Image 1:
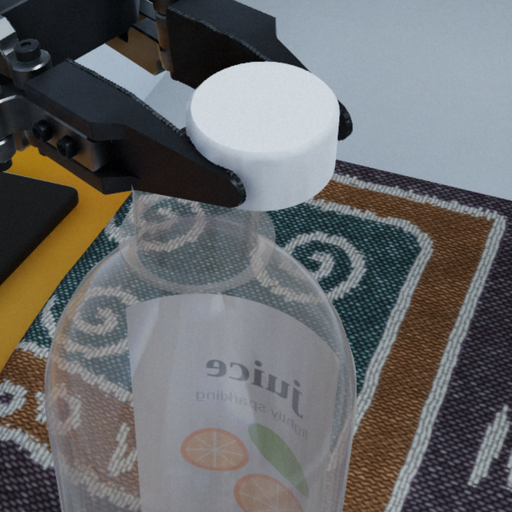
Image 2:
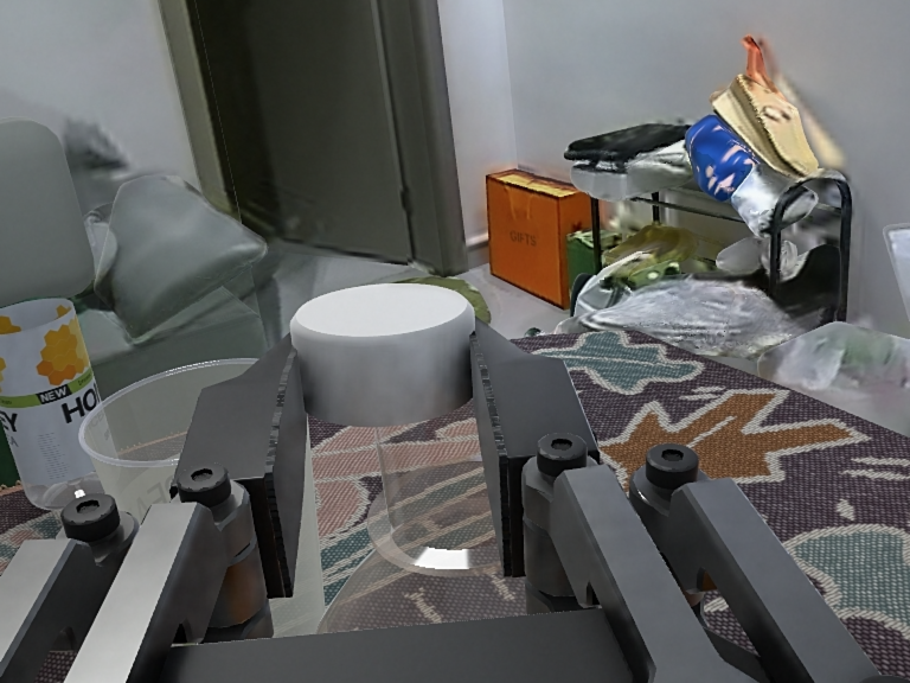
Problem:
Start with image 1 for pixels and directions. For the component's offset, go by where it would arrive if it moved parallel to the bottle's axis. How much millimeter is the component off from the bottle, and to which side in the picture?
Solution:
14.7 mm to the right
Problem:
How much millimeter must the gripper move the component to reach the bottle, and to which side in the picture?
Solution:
14.7 mm to the left
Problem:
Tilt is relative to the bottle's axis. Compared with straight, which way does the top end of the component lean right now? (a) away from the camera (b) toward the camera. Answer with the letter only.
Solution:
b
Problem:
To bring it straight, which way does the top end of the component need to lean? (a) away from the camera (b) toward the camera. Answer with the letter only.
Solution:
a
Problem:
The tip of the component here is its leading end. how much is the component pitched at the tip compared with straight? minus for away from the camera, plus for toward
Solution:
-5°
